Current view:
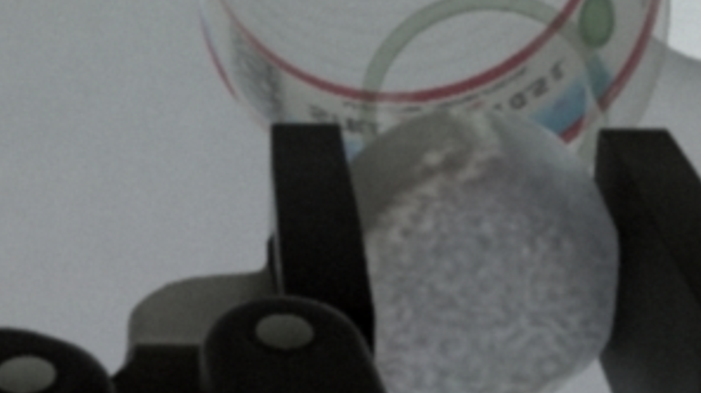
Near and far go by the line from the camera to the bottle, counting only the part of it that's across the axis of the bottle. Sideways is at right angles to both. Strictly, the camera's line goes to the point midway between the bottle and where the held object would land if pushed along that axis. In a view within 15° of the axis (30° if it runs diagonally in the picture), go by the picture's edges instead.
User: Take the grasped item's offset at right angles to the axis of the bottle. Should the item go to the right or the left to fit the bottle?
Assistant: It should go to the right.

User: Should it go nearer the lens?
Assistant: Yes

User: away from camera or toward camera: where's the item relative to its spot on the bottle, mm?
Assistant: away from camera, 2.5 mm

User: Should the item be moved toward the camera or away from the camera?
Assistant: toward the camera
